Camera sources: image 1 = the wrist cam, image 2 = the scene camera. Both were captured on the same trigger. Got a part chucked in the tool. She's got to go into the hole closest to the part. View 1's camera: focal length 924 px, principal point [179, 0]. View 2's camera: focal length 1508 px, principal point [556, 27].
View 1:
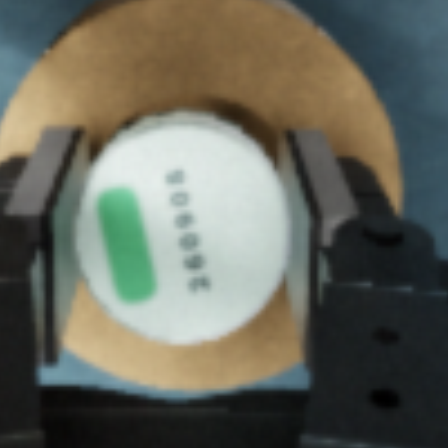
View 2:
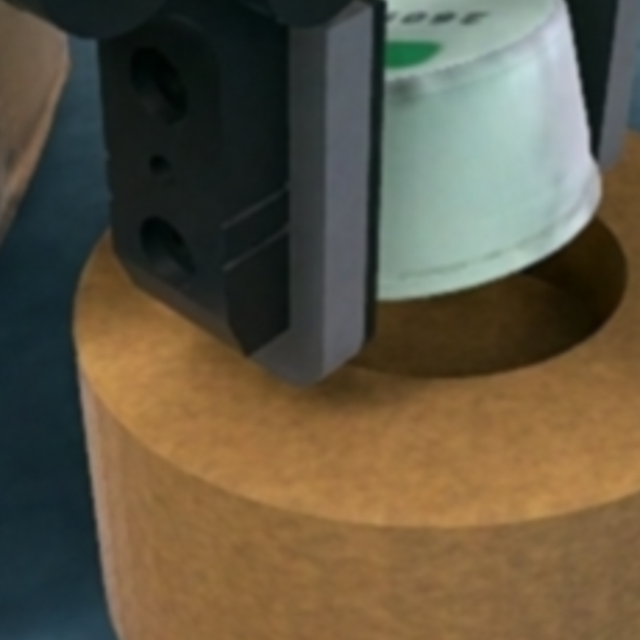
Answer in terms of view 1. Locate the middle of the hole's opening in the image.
[195, 197]

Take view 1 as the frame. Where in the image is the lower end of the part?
[183, 210]

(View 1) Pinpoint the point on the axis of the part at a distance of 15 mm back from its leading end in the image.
[181, 226]

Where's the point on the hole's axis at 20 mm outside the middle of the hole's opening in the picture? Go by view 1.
[198, 241]

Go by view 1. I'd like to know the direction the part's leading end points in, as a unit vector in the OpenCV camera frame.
[0.02, 0.07, 1.00]

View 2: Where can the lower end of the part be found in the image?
[431, 213]

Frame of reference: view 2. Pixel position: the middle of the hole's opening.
[447, 264]

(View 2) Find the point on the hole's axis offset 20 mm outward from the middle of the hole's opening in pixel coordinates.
[447, 88]

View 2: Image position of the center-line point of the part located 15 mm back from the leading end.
[405, 73]

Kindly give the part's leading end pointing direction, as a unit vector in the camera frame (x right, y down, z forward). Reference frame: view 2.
[0.14, 0.93, 0.33]

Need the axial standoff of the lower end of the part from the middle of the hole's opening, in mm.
7

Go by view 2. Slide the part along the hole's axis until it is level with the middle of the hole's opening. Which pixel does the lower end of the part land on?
[431, 273]

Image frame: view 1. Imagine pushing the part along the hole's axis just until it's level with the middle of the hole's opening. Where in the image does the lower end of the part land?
[182, 196]

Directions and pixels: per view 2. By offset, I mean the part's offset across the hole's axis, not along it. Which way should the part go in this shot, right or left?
It should go right.

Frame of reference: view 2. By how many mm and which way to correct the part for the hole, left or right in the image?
2 mm right

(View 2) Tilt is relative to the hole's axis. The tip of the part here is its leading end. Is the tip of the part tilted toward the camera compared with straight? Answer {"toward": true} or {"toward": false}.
{"toward": true}

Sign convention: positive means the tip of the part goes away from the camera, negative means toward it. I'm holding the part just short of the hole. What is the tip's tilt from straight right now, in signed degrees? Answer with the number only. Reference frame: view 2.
-6.0

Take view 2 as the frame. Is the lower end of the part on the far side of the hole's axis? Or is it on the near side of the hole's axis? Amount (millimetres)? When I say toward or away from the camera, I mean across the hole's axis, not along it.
2 mm to the near side

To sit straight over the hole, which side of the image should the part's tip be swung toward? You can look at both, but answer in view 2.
Left

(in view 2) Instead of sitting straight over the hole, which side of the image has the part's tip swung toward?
Right
